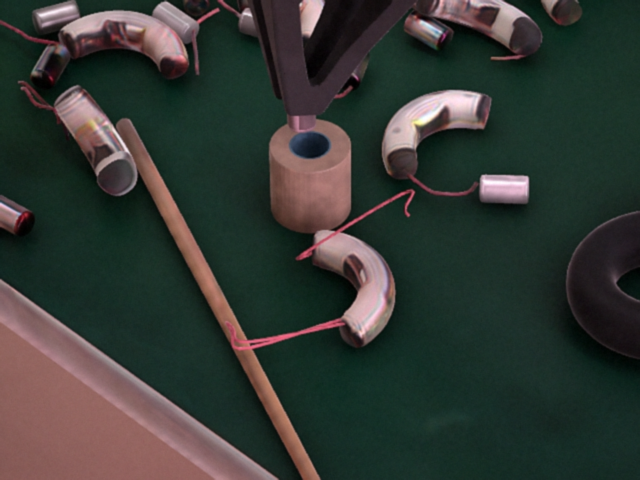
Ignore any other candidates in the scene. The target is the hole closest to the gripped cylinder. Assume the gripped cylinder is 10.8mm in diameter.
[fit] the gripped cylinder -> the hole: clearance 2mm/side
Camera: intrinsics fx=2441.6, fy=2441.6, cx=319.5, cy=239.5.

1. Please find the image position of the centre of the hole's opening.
(310, 145)
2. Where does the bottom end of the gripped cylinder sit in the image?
(302, 126)
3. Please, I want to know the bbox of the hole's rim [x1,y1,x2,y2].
[290, 132, 329, 157]
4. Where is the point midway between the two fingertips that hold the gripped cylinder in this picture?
(297, 106)
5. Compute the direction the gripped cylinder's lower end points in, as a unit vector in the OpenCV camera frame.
[0.06, 0.82, 0.57]
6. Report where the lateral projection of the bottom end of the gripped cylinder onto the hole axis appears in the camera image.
(309, 124)
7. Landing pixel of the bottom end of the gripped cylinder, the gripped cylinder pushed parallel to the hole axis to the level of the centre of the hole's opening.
(302, 147)
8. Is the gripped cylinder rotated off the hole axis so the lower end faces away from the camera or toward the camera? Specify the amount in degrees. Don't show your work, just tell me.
Toward, 9°
